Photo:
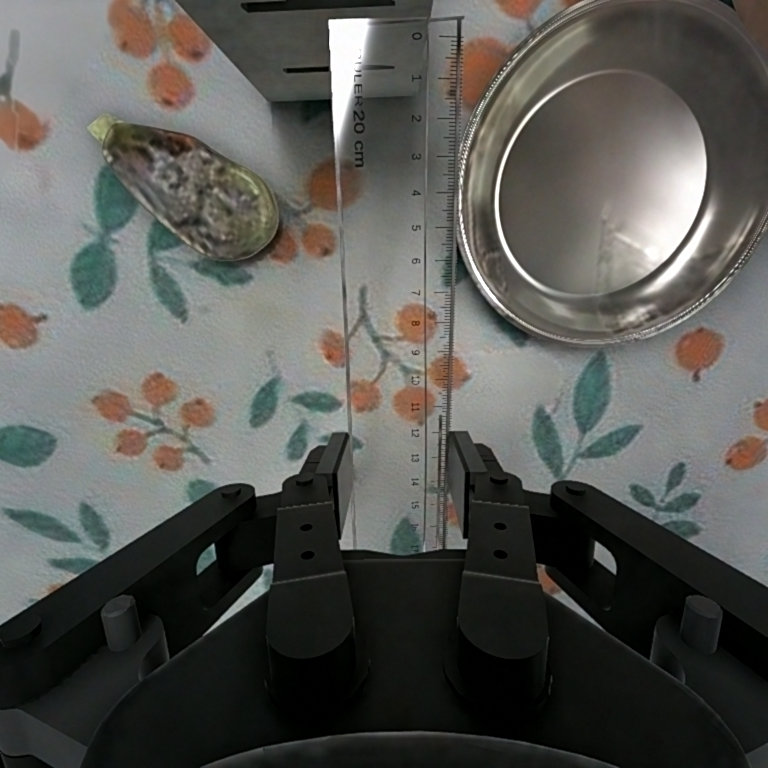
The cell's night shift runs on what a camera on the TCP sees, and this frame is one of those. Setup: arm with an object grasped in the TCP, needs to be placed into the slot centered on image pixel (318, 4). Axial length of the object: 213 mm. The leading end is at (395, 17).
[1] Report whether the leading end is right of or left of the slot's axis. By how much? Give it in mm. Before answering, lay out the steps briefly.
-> Leading end at (395, 17), slot at (318, 4)
Gap along the axis ≈ 2.3 mm
Pushed straight in, it lands at (395, 6)
Its miss has a component of 76.8 px right
Scale that way ≈ 3.71 px/mm
Offset = 76.8 / 3.71 = 20.7 mm
Final answer: right, 20.7 mm

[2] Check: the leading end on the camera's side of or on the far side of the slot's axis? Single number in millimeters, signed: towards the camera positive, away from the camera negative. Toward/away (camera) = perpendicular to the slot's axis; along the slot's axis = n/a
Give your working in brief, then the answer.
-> Leading end at (395, 17), slot at (318, 4)
Gap along the axis ≈ 2.3 mm
Pushed straight in, it lands at (395, 6)
Its miss has a component of 3.9 px away from the camera
Scale that way ≈ 1.95 px/mm
Offset = 3.9 / 1.95 = 2.0 mm
Final answer: -2.0

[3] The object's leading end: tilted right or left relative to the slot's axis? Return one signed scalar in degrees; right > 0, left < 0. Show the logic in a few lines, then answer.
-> Leading end at (395, 17)
50 mm back along its center line: (397, 213)
If it were straight, that would be at (398, 213)
The difference has a component of 1.4 px left
At about 3.2 px/mm, that's 1.4 / 3.2 = 0.4 mm
Its rear end leans asin(0.4 / 50) = 0° that way
Final answer: 0

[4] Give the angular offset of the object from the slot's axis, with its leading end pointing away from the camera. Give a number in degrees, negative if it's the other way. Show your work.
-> If it were straight, the object would be seen about 68° from end-on
It's seen about 66° from end-on
Its rear end leans 68 - 66 = 2° towards the camera, so its leading end points away from the camera
Final answer: 2

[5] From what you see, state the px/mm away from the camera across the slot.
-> 2.0

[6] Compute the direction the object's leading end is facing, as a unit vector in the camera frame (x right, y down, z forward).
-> [-0.02, -0.95, -0.30]

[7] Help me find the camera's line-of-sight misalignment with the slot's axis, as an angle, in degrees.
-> 67°
